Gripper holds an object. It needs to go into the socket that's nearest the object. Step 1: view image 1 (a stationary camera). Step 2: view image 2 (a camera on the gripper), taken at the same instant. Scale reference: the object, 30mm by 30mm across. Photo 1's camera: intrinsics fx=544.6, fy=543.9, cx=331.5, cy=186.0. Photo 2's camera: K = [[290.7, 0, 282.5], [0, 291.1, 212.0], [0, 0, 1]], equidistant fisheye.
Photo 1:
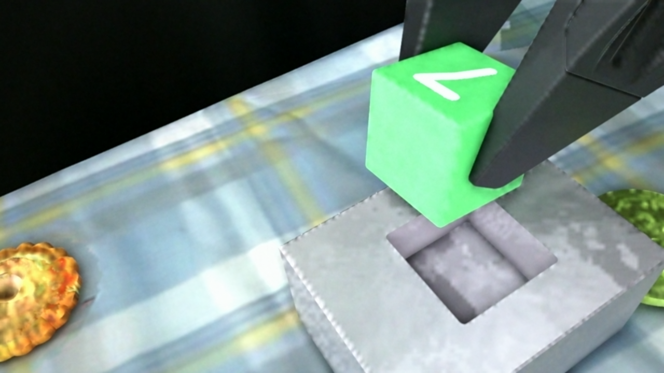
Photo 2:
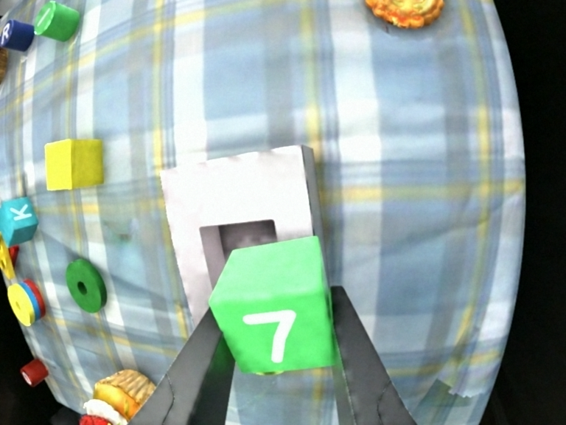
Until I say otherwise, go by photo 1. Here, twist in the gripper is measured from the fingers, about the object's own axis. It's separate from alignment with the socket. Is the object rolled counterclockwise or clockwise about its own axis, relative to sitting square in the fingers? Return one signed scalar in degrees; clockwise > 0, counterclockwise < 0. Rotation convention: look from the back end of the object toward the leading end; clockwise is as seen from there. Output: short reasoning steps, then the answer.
Across its leading end, its midline runs from (405, 149) to (482, 207)
Square in the fingers, that would run from (412, 147) to (474, 211)
So it's rolled about 11° counterclockwise
Answer: -11
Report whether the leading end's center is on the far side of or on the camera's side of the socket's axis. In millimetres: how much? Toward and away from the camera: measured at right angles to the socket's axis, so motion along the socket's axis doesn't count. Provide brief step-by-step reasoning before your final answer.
Photo 1: leading end at (441, 176), socket at (469, 247)
Photo 2: leading end at (283, 279), socket at (241, 262)
Let g be the gap along the axis, d the offset away from photo 1's camera, and s the offset to the right in photo 1
s ≈ -9.8 mm
In photo 1 it looks 17.3 mm out along the axis: 0.57 g + 0.82 d + 0.05 s = 17.3
In photo 2 it looks 15.1 mm across the axis (right is positive): 1.0 d + 0.08 s = 15.1
Solving: g = 8.4 mm, d = 15.9 mm
Answer: 15.9 mm to the far side
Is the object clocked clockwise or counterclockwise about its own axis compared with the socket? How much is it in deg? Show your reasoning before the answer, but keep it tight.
Across its leading end, its midline runs from (405, 149) to (482, 207)
Matched to the socket, that would run from (407, 149) to (480, 208)
So it's rolled about 3° counterclockwise
Answer: 3° counterclockwise
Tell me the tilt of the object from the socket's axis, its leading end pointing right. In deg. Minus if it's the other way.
-3
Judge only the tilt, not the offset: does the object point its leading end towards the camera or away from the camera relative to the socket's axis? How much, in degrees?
11° towards
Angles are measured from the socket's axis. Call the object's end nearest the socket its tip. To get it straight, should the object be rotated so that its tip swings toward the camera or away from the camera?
Away from the camera
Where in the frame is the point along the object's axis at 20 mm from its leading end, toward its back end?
(453, 113)
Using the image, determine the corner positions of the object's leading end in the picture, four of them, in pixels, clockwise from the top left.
(363, 167), (442, 133), (521, 186), (439, 230)
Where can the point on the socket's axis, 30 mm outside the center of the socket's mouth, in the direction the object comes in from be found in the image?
(483, 171)
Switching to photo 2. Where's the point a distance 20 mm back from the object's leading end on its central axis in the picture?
(279, 315)
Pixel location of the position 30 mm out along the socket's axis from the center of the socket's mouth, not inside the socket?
(210, 294)
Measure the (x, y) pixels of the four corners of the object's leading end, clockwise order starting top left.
(232, 249), (318, 234), (331, 305), (254, 315)
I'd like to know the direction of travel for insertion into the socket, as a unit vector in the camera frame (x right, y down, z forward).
[0.19, -0.18, 0.96]
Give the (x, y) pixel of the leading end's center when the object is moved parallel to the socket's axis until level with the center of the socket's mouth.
(287, 270)
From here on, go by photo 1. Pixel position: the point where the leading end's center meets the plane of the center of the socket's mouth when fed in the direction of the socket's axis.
(439, 195)
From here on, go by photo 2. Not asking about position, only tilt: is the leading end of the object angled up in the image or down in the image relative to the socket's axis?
up
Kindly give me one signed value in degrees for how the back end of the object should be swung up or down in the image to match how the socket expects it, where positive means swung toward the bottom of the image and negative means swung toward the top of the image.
-9°
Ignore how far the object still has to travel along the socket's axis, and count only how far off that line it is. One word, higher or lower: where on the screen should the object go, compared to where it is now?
higher
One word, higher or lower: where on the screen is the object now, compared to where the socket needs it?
lower
